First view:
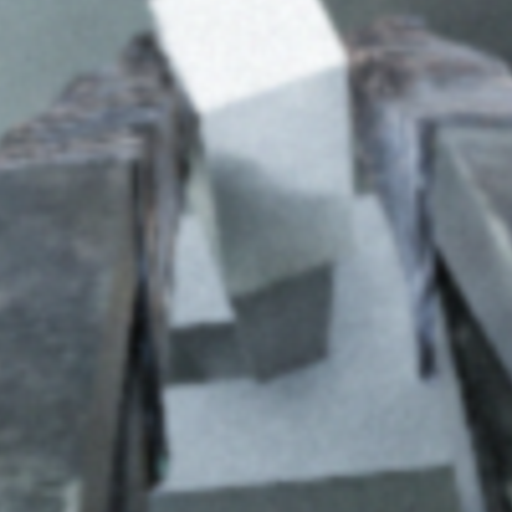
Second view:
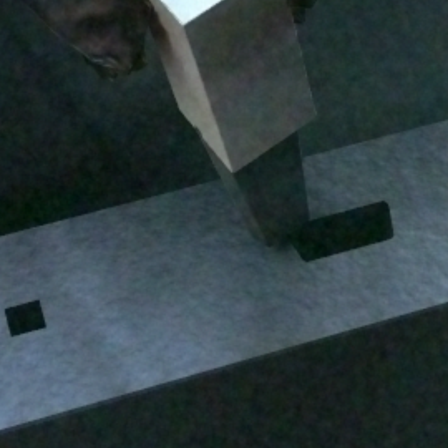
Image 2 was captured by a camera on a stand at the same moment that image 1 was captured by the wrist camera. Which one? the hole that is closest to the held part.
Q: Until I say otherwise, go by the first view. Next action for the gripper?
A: Tilt the held part's top 7.2 degrees to the left and 8.4 degrees toward the bottom of the picture, pivoting on its leading end. Turn it 18.1 degrees clockwise, as seen from its top. Move the held part 8.0 mm to the left and 1.6 mm toward the top of the picture. Then slide it straight in.
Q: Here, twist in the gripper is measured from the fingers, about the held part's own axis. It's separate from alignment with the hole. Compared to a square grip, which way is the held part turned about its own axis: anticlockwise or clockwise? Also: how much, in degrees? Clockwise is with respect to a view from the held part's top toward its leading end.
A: 16.4 degrees anticlockwise
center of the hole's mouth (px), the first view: (219, 351)
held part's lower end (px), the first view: (287, 356)
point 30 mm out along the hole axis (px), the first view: (156, 273)
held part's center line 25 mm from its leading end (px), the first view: (274, 255)
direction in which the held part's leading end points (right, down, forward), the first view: [0.08, 0.64, 0.77]
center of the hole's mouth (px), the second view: (342, 231)
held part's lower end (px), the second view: (283, 226)
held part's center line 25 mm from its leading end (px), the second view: (256, 140)
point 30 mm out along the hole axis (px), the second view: (336, 93)
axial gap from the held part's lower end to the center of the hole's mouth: 2.1 mm
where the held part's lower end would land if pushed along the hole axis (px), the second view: (283, 235)
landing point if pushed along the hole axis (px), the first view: (290, 361)
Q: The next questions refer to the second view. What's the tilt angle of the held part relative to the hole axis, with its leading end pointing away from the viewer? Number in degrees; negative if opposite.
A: 9.7
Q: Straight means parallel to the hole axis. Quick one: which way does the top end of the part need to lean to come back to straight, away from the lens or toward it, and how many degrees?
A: Away from the lens, 9.7°
